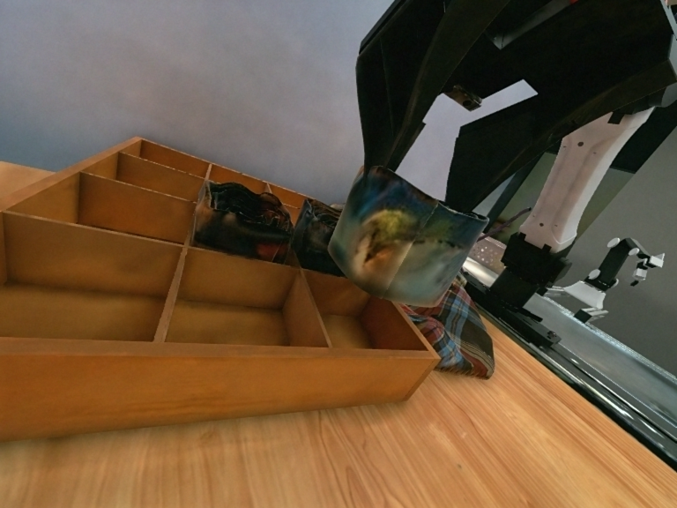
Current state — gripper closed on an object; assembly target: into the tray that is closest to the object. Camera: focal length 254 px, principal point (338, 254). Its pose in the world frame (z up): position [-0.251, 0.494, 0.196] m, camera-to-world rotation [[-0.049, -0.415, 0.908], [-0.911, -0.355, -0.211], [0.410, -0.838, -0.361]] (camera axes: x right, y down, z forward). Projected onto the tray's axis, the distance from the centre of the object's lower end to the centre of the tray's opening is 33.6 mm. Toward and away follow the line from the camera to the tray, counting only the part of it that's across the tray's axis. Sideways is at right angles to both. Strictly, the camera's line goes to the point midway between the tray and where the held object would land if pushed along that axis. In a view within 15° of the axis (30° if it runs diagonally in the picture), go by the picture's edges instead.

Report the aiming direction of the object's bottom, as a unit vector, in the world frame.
[-0.05, -0.03, -1.00]
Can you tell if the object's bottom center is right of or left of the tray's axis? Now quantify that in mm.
1 mm left
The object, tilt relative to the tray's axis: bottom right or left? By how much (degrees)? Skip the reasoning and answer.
3° right
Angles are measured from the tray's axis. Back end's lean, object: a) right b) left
b
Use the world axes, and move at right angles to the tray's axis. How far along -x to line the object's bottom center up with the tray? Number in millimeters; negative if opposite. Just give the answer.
1
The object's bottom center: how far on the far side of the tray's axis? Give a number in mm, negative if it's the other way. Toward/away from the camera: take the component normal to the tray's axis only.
0
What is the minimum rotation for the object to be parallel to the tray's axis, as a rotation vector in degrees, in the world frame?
[2, -3, 0]
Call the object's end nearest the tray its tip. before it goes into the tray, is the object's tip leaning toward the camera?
yes
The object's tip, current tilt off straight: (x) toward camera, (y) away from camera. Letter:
x
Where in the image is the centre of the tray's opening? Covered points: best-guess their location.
(361, 308)
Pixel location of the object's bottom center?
(381, 272)
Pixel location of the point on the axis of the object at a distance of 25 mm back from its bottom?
(396, 242)
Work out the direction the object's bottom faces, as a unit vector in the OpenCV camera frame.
[-0.38, 0.87, 0.32]
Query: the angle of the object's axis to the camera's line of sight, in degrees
72
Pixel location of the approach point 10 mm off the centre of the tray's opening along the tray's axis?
(367, 298)
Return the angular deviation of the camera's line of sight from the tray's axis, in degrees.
61
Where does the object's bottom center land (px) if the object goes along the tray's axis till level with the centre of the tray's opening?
(360, 307)
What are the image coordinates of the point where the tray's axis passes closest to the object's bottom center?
(381, 272)
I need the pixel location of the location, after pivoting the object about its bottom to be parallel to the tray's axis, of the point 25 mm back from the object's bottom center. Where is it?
(398, 243)
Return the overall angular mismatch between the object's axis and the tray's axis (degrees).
3
